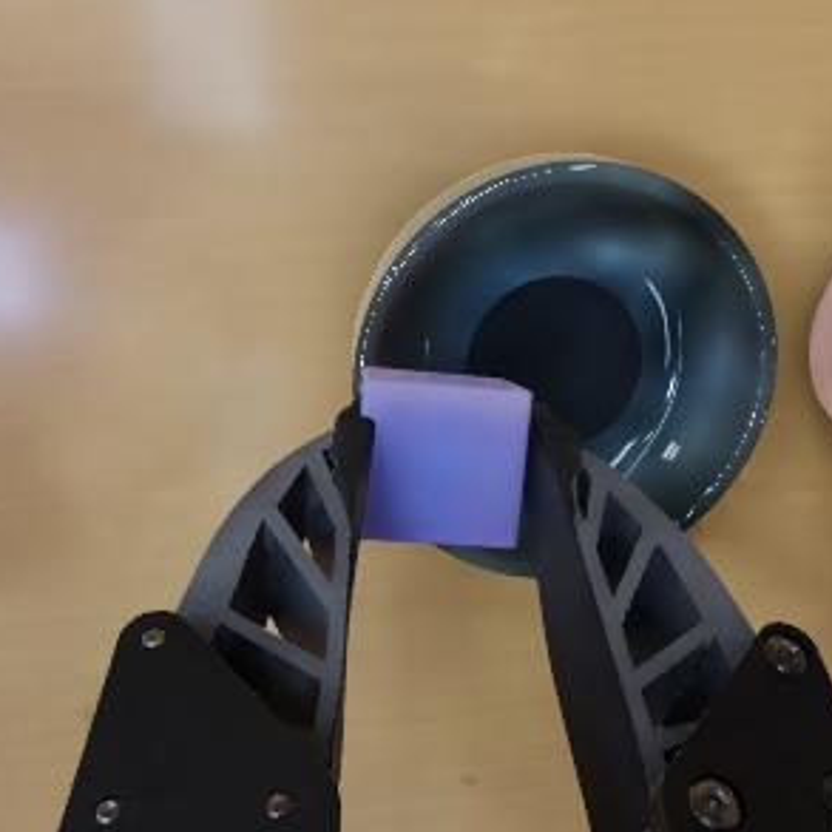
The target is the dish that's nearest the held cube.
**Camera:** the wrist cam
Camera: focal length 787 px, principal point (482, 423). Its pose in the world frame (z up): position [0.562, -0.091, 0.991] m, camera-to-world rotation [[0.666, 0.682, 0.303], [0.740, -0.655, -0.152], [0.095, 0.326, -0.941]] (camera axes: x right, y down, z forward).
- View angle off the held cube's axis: 10 degrees
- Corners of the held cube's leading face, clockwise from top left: (363, 365), (505, 378), (492, 511), (352, 503)
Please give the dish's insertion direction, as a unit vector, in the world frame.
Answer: [0.00, 0.00, -1.00]
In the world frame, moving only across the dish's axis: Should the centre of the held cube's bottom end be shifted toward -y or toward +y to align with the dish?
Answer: +y
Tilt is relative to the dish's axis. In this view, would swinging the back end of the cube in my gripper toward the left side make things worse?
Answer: No
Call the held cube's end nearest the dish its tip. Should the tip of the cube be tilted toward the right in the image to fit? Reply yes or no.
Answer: yes
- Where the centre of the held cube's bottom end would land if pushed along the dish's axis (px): (428, 429)
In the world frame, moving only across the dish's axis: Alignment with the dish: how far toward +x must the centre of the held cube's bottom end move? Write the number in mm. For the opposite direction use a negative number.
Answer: +14.9
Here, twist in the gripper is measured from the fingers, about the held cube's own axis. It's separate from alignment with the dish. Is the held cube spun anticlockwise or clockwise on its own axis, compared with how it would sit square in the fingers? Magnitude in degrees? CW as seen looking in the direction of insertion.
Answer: Clockwise, 2 degrees
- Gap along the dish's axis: 6.9 mm
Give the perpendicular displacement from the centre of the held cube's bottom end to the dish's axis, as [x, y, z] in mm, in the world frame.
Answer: [14.9, 28.8, 0.0]
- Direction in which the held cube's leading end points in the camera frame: [-0.15, -0.13, 0.98]
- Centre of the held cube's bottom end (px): (429, 440)
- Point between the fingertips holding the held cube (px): (434, 432)
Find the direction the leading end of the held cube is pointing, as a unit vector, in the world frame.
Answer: [0.11, -0.17, -0.98]
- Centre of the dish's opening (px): (572, 389)
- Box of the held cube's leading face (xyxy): [352, 365, 505, 511]
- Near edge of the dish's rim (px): (507, 197)
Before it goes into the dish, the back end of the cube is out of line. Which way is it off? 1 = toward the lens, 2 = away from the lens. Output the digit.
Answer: 1
